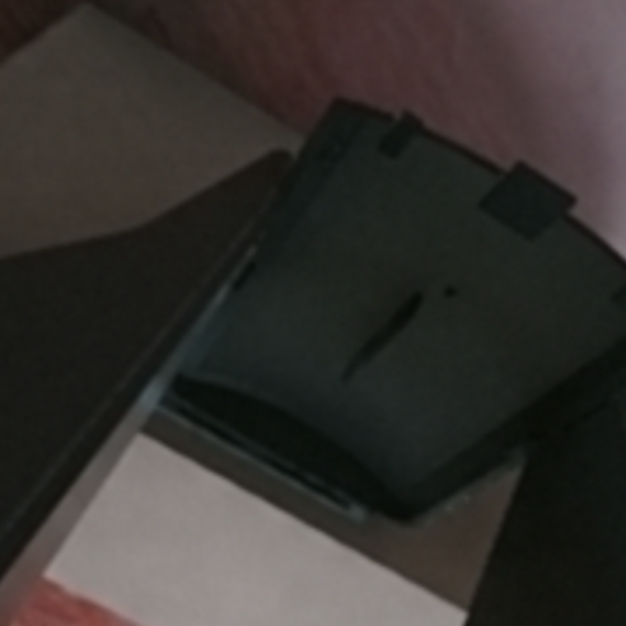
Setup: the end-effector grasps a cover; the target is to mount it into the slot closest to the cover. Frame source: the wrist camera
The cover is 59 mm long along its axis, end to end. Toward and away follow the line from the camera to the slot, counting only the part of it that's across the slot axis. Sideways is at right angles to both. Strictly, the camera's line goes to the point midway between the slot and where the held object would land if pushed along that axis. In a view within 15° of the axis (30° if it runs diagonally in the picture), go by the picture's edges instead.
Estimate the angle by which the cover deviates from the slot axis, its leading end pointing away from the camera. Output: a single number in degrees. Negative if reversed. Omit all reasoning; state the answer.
13
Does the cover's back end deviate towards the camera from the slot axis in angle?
yes
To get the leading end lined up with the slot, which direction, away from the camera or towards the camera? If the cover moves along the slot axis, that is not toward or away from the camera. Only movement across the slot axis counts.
away
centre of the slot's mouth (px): (229, 405)
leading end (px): (294, 438)
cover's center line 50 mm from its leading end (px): (486, 250)
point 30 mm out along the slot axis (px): (331, 258)
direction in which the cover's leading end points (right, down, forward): [-0.47, 0.49, 0.73]
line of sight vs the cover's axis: 27 degrees
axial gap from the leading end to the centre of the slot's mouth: 3.3 mm
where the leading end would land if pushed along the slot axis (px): (283, 452)
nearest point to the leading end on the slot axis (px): (239, 390)
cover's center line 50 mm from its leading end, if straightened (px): (509, 169)
